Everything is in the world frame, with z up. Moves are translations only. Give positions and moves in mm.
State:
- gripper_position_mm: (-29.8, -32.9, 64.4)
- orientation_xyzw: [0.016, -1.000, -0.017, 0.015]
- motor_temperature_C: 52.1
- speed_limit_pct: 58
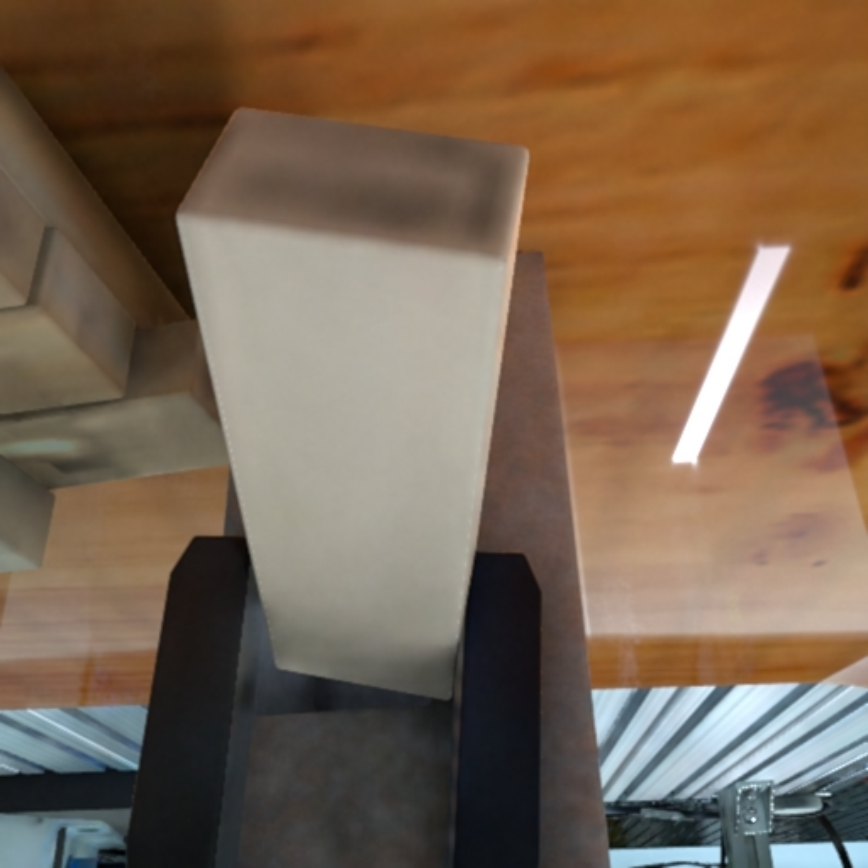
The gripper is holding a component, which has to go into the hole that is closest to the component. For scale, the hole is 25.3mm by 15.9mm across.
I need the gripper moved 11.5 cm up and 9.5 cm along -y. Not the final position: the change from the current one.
(0.0, -95.0, 115.0)
